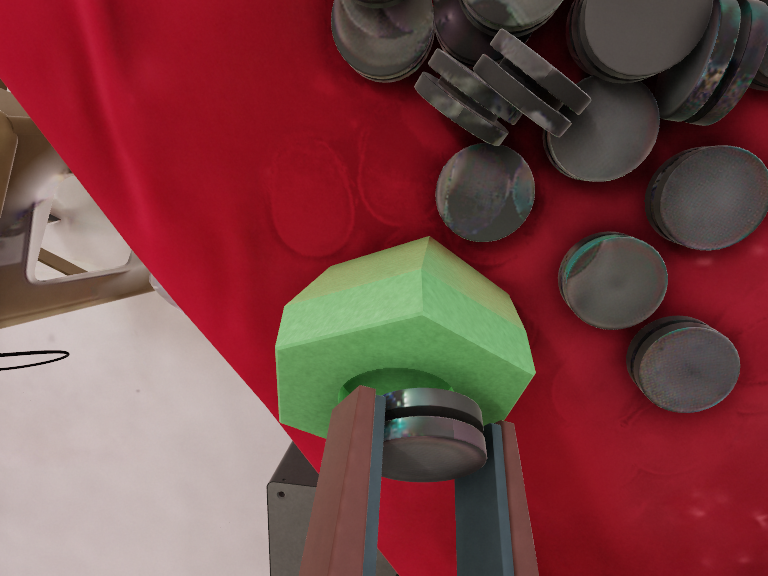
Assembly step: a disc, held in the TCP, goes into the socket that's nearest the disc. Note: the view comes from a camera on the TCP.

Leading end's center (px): (421, 415)
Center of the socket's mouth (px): (396, 401)
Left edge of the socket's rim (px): (338, 401)
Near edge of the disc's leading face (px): (422, 386)
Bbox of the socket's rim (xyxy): [337, 367, 455, 429]
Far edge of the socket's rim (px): (398, 429)
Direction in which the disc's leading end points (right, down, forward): [0.02, -0.76, 0.65]
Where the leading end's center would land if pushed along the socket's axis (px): (420, 390)
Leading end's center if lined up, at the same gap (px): (396, 425)

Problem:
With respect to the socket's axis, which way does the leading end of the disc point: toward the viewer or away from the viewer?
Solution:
Toward

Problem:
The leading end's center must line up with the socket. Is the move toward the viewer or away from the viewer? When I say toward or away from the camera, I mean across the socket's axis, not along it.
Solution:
Away

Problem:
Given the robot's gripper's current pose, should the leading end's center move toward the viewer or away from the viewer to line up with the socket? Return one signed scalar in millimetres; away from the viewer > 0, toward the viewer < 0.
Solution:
+6
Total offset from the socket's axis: 9 mm
